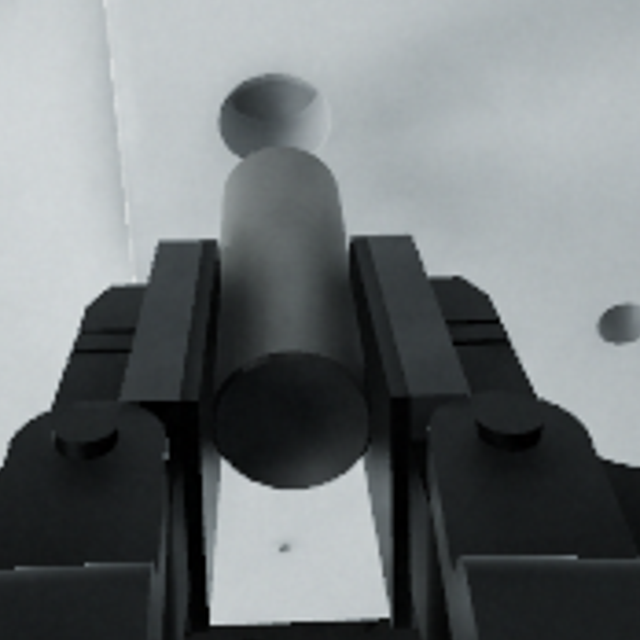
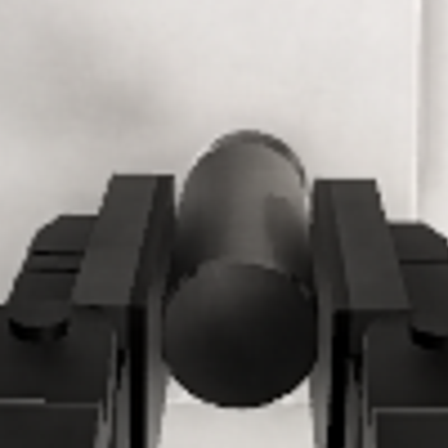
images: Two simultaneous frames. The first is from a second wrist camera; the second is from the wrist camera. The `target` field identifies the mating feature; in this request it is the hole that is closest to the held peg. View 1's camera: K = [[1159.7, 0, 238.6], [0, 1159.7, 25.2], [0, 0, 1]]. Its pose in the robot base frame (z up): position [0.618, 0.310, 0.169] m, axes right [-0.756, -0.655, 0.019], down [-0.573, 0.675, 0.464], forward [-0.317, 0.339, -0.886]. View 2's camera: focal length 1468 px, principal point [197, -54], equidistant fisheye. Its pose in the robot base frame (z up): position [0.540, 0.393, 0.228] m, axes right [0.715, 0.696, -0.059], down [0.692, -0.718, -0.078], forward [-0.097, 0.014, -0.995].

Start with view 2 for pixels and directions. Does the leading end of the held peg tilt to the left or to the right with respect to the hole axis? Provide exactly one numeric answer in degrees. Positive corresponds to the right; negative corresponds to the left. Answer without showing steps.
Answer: -1
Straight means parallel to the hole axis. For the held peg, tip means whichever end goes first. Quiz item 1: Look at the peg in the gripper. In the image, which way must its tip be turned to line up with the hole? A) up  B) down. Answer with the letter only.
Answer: B
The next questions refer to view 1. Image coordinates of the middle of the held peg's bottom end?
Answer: [280, 198]
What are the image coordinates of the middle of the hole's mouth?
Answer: [274, 122]
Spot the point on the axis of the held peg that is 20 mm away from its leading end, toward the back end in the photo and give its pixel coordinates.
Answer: [284, 272]
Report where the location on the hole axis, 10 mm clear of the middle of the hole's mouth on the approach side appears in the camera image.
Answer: [277, 159]
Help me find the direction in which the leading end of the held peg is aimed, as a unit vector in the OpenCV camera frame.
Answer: [0.01, -0.31, 0.95]
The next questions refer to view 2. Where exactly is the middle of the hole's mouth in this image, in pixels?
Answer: [246, 189]
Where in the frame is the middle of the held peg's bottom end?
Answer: [243, 201]
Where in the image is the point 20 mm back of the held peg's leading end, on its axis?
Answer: [241, 247]
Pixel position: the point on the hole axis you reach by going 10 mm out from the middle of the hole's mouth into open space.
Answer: [244, 196]
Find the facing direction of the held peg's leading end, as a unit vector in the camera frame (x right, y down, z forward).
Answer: [0.04, -0.09, 0.99]
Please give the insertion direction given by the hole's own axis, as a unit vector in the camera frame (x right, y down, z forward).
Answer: [0.06, 0.08, 1.00]
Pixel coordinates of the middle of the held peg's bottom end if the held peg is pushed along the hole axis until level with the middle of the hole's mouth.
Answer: [246, 188]
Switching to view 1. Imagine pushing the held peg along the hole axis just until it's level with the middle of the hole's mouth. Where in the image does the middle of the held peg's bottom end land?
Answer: [274, 122]
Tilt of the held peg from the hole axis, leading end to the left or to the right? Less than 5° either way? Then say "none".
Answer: none
